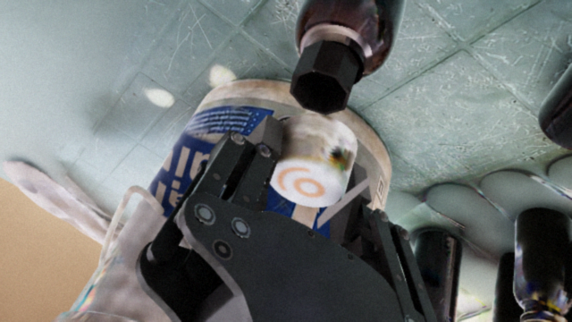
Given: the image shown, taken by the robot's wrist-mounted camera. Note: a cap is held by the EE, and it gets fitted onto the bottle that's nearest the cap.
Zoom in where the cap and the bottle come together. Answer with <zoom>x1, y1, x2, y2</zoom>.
<zoom>200, 0, 400, 200</zoom>
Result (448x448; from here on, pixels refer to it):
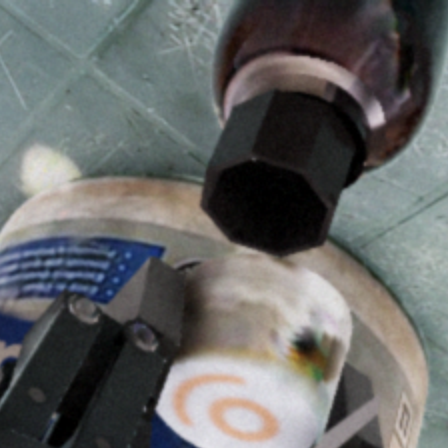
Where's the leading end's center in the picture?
[263, 316]
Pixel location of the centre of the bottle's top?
[266, 207]
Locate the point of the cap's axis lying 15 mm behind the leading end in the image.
[242, 384]
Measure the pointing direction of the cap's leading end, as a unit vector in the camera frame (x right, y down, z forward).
[0.26, -0.78, 0.57]
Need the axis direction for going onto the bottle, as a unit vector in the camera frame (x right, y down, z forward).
[0.29, -0.77, 0.56]
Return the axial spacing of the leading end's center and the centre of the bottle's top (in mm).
23
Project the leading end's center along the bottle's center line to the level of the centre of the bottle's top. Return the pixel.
[295, 222]
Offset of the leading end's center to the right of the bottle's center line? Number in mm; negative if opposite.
+6
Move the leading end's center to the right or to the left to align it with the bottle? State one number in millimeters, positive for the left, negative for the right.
+6
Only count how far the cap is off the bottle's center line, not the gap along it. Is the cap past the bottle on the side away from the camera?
Yes
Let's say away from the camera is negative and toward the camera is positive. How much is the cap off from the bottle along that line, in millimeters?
-1 mm
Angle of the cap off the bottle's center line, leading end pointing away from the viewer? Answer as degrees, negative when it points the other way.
0
